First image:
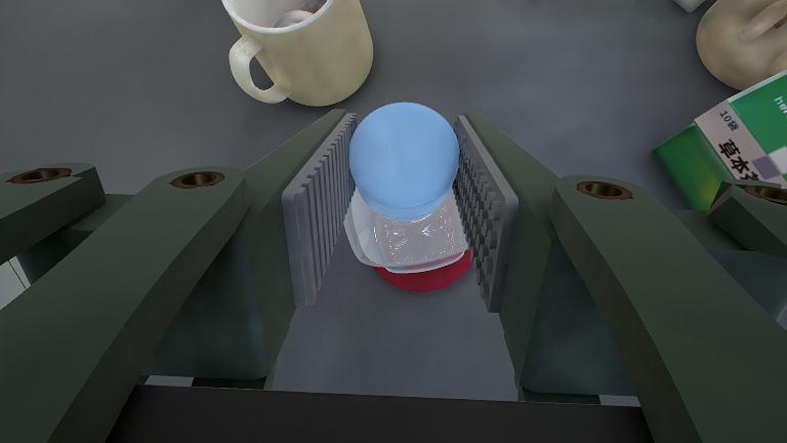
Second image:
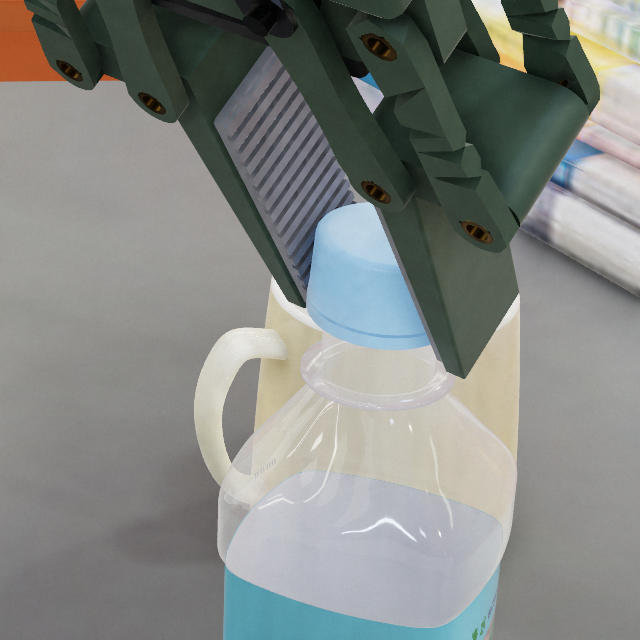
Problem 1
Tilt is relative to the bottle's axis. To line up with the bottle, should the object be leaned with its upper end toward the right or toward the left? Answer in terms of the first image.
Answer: Its upper end should be leaned toward the left.

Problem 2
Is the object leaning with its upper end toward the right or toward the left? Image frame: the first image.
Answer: Its upper end is leaning toward the right.

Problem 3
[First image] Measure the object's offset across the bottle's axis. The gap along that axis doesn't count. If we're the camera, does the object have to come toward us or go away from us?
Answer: away from us

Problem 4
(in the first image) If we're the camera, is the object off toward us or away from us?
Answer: toward us

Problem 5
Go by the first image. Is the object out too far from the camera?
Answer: No
